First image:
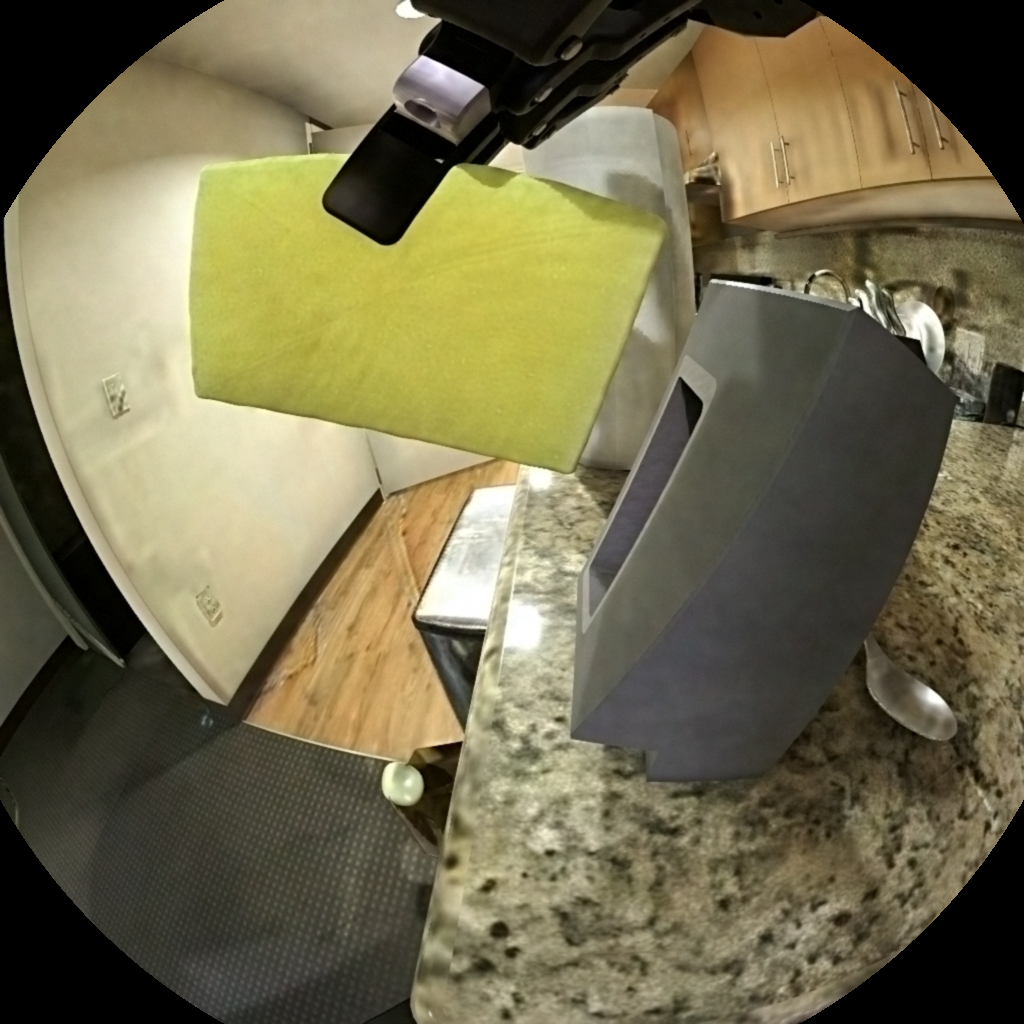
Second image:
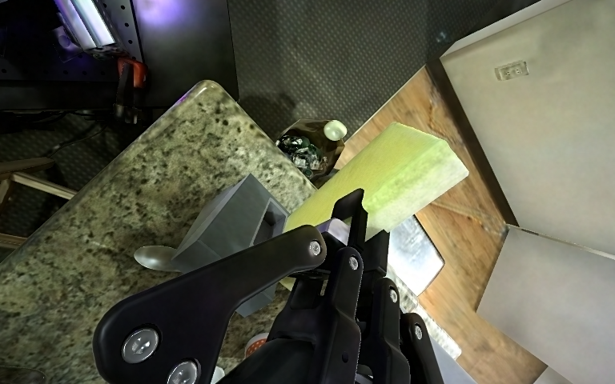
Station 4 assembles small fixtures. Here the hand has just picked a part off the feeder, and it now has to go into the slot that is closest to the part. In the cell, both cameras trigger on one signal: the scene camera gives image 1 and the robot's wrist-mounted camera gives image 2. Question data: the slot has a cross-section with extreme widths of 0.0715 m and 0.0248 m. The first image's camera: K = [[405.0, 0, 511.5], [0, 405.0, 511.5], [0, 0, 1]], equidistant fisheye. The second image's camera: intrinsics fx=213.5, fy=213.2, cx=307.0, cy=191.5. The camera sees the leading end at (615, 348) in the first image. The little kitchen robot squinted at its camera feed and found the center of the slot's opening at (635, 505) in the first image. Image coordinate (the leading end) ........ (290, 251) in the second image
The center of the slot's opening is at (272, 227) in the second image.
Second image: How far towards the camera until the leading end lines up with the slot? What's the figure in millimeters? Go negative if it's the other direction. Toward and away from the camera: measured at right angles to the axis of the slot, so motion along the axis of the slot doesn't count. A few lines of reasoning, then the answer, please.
The second image: leading end at (290, 251), slot at (272, 227)
The first image: leading end at (615, 348), slot at (635, 505)
Let g be the gap along the axis, d the offset away from the second image's camera, and s the offset downward in the second image
s ≈ 24.3 mm
In the second image it looks 1.3 mm out along the axis: 0.86 g + 0.5 d - 0.04 s = 1.3
In the first image it looks -36.8 mm across the axis (down is positive): 0.58 d - 0.81 s = -36.8
Solving: g = 19.8 mm, d = -29.5 mm
So: -29.5
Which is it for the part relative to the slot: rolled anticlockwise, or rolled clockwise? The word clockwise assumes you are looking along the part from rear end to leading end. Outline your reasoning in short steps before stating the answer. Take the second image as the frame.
Across its leading end, its midline runs from (279, 242) to (300, 259)
Matched to the slot, that would run from (279, 243) to (300, 259)
So it's rolled about 2° clockwise
So: clockwise
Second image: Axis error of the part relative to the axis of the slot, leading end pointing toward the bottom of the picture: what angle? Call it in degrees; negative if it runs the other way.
6
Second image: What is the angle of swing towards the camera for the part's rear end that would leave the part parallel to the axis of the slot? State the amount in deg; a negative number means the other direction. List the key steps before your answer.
If it were straight, the part would be seen about 60° from end-on
It's seen about 57° from end-on
Its rear end leans 60 - 57 = 3° nearer to the camera, so its leading end points further from the camera
So: -3
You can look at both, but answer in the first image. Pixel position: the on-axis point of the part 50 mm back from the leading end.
(420, 298)
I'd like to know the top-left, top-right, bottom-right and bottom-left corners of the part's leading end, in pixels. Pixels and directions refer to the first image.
(646, 226), (674, 223), (577, 478), (570, 440)
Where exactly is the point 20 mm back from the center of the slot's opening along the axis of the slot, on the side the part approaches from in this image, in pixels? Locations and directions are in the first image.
(567, 484)
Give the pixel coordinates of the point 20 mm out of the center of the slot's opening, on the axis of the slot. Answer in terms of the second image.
(288, 216)
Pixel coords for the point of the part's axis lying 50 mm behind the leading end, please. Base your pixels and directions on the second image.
(339, 210)
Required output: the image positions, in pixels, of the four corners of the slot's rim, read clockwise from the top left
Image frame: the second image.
(270, 200), (286, 216), (274, 264), (252, 244)
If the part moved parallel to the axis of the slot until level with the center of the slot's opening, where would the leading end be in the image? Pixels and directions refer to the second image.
(271, 263)
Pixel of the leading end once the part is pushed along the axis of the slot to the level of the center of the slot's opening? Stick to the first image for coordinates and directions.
(684, 374)
